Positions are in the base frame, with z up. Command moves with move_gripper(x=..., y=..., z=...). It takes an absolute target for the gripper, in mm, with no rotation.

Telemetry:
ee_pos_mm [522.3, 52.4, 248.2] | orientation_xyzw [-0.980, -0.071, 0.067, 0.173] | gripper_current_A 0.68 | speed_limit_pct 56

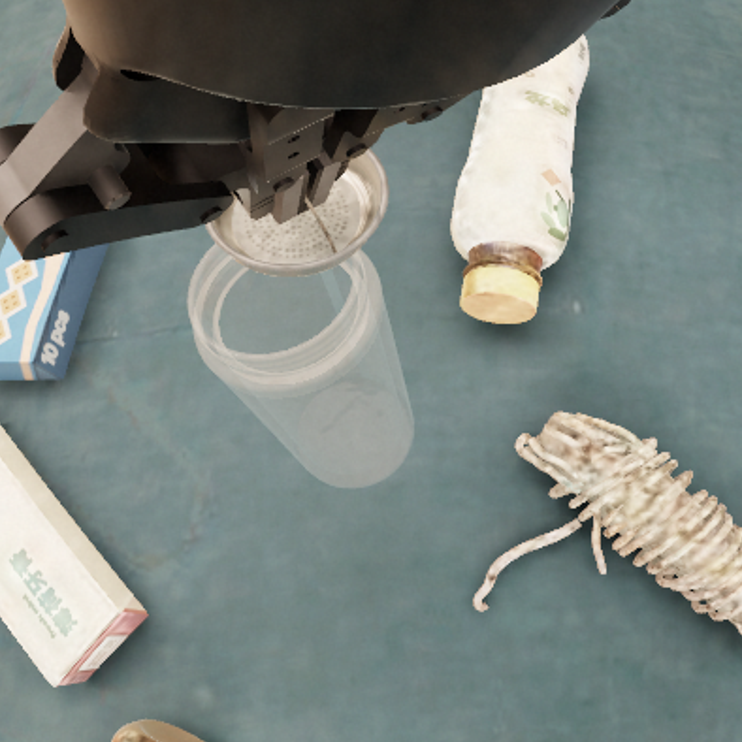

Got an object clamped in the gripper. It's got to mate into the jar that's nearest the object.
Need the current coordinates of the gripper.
[522.3, 52.4, 248.2]
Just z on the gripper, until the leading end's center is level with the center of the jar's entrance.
move_gripper(x=522.3, y=52.4, z=221.2)
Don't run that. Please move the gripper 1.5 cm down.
move_gripper(x=522.3, y=52.4, z=233.2)
